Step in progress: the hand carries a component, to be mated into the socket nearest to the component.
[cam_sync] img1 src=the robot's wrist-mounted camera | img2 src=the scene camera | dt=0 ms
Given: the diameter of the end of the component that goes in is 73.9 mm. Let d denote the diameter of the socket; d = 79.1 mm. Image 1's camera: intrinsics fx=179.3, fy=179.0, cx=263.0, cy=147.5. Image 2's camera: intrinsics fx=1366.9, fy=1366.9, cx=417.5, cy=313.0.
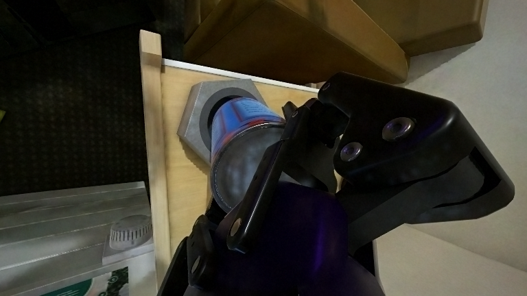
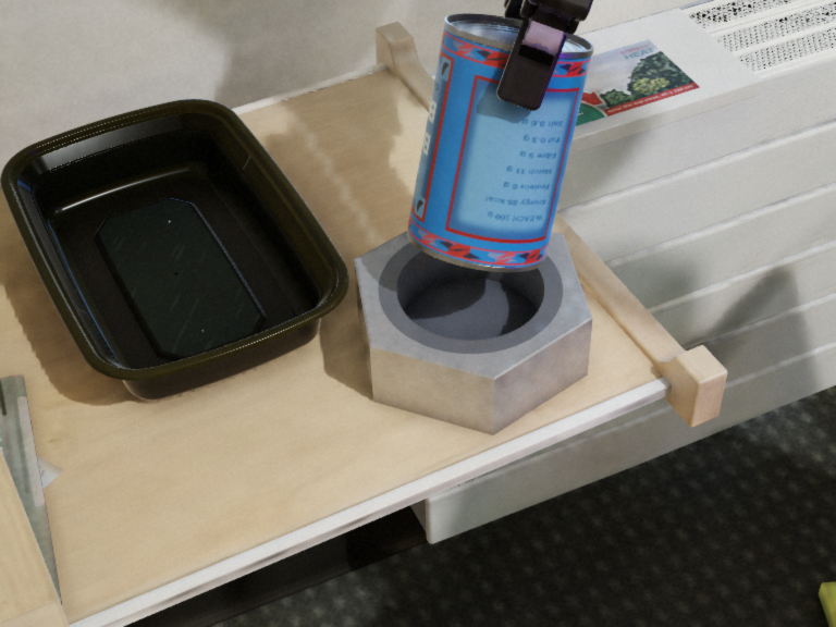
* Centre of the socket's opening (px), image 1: (236, 125)
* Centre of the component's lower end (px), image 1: (243, 128)
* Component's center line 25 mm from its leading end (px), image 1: (246, 134)
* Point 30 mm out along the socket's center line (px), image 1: (248, 126)
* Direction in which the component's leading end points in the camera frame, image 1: [-0.25, -0.39, 0.89]
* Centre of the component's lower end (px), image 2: (475, 245)
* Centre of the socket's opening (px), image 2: (470, 287)
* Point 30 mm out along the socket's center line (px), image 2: (470, 245)
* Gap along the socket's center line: 26 mm
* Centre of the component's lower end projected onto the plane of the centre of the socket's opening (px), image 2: (475, 282)
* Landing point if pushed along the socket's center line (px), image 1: (233, 127)
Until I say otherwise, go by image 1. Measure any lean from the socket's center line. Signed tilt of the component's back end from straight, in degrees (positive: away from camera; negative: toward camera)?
-20°
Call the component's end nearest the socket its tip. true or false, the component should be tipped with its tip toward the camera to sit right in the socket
true
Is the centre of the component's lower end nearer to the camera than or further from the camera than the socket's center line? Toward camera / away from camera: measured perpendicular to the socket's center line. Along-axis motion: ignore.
Nearer
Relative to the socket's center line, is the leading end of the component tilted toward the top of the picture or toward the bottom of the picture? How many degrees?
15° up
